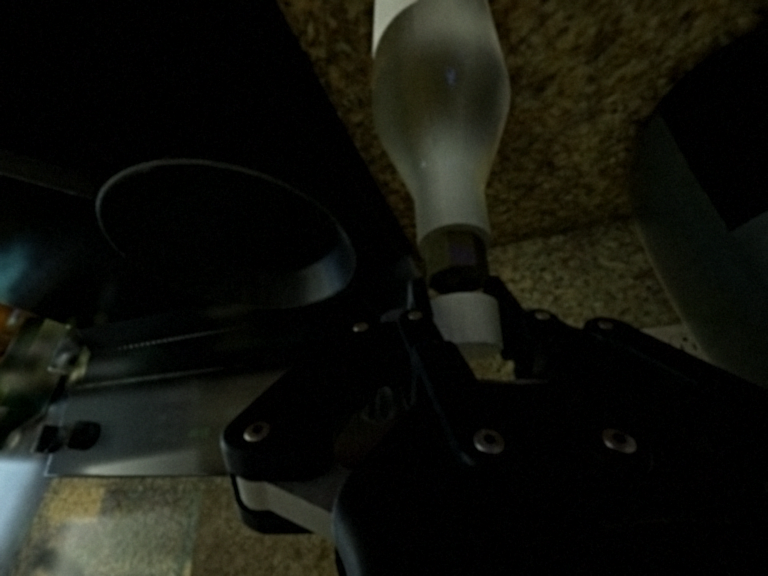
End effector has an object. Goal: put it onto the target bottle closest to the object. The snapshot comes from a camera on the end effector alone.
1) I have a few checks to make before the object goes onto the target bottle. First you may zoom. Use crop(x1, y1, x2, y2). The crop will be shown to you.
crop(370, 250, 500, 380)
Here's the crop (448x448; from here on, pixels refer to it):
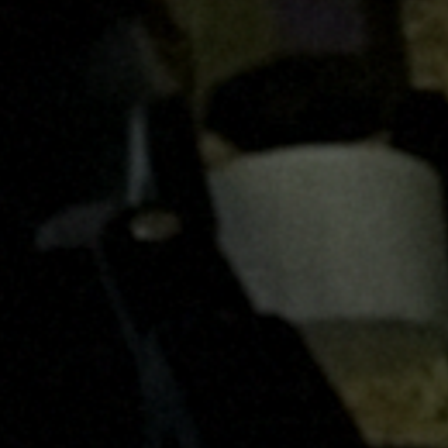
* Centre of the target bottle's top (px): (303, 108)
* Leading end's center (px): (308, 199)
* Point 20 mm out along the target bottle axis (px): (320, 265)
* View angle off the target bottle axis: 60°
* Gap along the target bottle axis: 6 mm
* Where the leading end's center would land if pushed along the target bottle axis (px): (304, 154)
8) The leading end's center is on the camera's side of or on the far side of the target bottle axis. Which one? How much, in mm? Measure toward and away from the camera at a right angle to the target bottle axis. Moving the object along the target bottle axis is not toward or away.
Far side, 11 mm
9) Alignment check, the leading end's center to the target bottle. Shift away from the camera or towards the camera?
Towards
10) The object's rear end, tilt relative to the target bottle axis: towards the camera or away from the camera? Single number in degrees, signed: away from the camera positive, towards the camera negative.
5
